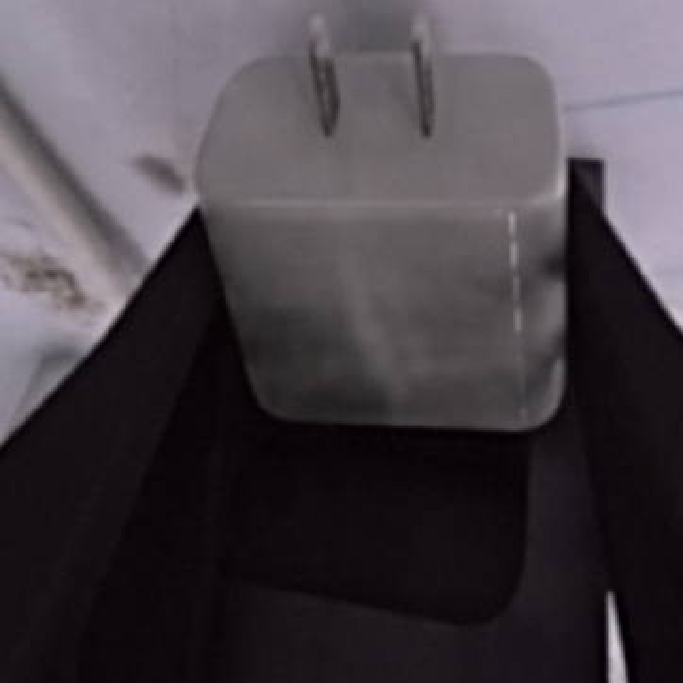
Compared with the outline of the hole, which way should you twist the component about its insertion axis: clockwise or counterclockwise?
Twist it clockwise.
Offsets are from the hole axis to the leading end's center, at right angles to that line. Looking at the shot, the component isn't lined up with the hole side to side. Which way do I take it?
Left
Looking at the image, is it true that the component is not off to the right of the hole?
No
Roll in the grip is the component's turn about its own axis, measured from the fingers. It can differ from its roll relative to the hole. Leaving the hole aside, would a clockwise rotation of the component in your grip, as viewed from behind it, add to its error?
Yes
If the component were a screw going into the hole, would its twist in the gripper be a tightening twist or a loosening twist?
It would be a tightening twist of 5 degrees.
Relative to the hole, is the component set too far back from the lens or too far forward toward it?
Too far back from the lens, 15.0 mm.
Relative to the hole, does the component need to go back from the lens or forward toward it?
Forward toward the lens, 15.0 mm.
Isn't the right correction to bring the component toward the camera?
Yes
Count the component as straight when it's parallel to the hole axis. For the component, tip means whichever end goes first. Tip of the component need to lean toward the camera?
No
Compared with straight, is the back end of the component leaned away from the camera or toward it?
Away from the camera
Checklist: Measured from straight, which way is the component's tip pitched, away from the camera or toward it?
The tip is pitched 4° toward the camera.
